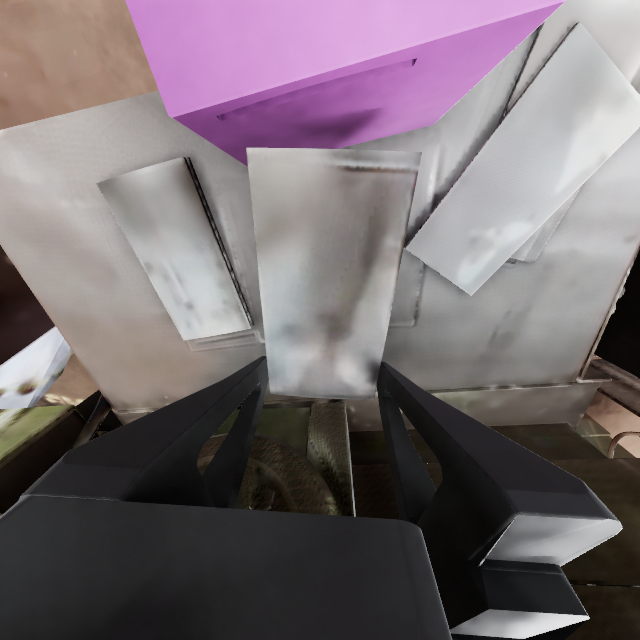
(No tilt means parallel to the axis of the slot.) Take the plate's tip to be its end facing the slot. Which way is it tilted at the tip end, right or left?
right

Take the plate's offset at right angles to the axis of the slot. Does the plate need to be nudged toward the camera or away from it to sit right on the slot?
Toward it

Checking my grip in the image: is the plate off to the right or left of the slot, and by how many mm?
Right, 4.2 mm

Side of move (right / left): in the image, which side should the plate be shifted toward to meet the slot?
Left

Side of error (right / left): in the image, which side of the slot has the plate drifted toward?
Right
